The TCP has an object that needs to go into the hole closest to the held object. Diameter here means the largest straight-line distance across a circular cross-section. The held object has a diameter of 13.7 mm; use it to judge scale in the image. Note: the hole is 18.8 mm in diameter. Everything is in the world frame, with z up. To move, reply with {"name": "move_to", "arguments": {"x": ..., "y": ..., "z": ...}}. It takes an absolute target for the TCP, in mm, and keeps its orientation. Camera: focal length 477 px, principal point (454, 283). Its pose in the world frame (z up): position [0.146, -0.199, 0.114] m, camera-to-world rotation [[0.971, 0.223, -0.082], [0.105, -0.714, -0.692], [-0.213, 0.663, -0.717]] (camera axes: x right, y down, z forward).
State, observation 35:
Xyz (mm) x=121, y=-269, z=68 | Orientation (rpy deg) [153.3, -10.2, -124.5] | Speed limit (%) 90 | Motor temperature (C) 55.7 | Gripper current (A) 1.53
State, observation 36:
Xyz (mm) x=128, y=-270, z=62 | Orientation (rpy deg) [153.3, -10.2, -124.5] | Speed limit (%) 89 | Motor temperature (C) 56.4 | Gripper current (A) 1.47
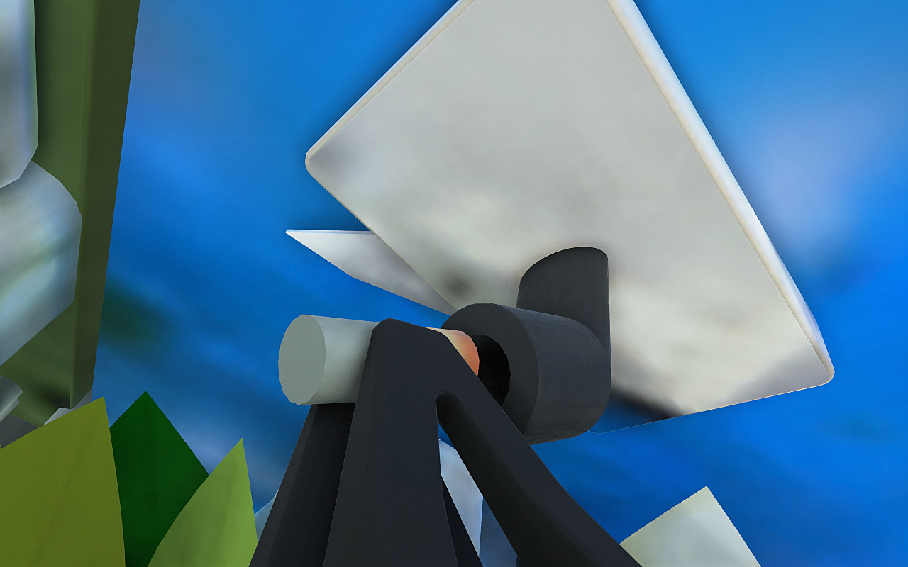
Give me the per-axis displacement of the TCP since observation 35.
x=7, y=-1, z=-6
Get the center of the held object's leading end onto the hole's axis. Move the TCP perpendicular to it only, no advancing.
{"name": "move_to", "arguments": {"x": 126, "y": -274, "z": 63}}
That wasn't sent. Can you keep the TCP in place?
{"name": "move_to", "arguments": {"x": 128, "y": -270, "z": 62}}
